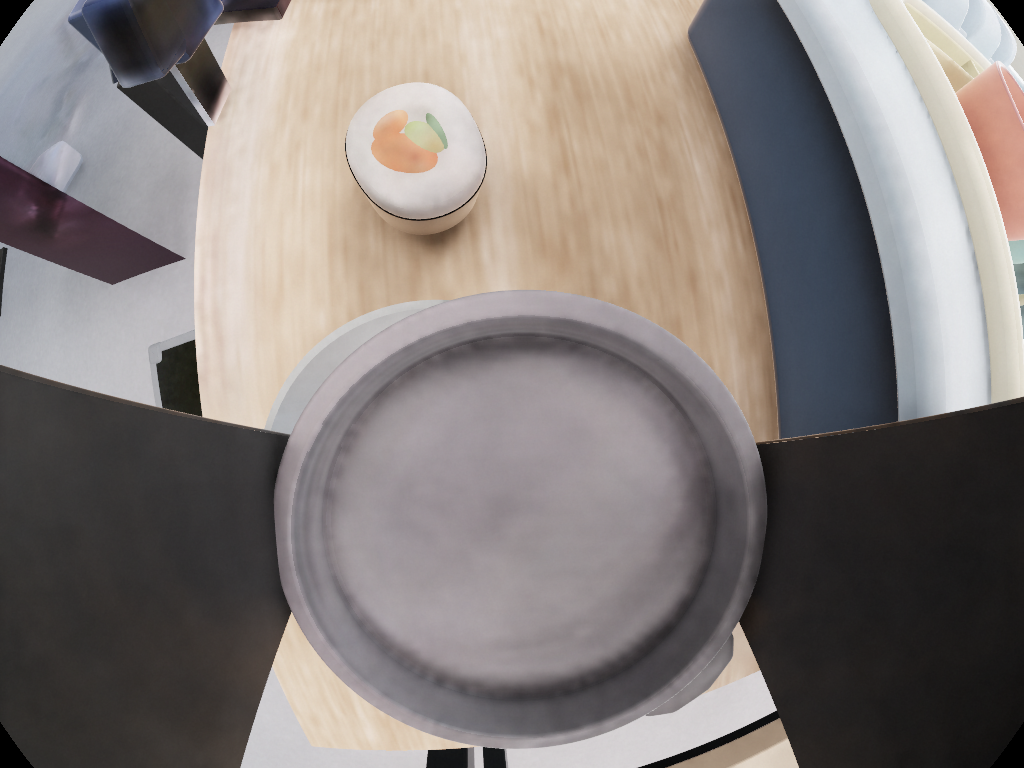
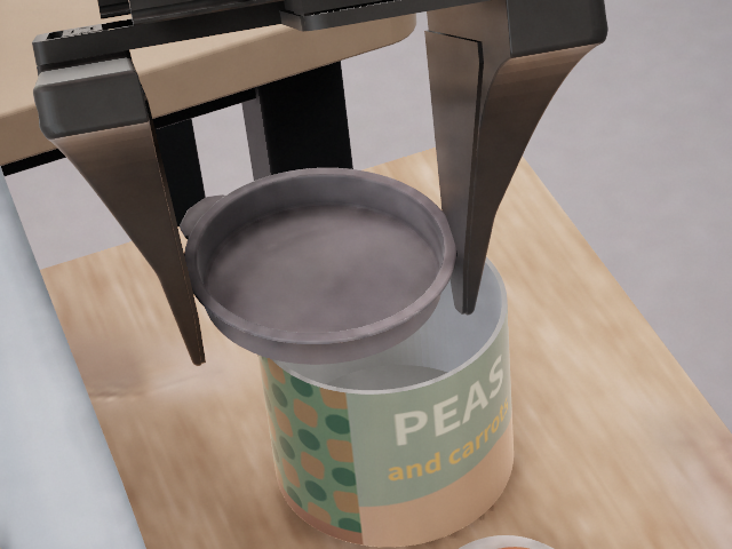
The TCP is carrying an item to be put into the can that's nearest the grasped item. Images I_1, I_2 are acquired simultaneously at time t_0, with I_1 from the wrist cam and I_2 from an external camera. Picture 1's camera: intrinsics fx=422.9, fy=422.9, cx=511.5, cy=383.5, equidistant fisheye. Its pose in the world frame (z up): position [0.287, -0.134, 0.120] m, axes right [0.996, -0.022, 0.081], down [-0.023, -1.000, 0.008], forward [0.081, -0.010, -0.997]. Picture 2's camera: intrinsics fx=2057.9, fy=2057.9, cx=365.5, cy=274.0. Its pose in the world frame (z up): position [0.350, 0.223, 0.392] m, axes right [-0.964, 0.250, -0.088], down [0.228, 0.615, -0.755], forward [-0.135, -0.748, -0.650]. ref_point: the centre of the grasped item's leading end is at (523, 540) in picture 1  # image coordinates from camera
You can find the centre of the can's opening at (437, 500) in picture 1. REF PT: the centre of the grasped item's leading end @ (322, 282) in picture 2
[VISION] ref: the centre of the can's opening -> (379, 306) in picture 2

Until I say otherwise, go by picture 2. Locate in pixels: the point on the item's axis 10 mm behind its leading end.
(320, 251)

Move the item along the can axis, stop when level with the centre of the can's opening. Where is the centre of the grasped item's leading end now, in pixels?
(325, 307)

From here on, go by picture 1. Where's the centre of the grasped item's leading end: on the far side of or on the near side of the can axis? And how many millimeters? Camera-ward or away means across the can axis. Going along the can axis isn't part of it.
far side, 3.7 mm

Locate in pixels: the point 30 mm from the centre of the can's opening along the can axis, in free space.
(408, 588)

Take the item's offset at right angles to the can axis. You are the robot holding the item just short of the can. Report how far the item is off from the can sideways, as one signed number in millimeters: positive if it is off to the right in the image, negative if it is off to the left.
+12.9 mm

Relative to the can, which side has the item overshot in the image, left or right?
Right

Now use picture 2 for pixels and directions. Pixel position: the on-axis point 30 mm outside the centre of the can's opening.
(368, 212)

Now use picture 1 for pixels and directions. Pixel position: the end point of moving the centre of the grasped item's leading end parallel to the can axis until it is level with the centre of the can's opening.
(517, 522)

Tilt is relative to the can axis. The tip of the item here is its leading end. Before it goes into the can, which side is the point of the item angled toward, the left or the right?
It's angled toward the right.

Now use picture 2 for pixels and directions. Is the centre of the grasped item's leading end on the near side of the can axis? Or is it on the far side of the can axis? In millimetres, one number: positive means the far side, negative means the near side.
1.9

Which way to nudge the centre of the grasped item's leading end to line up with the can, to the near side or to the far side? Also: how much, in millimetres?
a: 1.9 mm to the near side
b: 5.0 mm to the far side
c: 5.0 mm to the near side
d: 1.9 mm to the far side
a
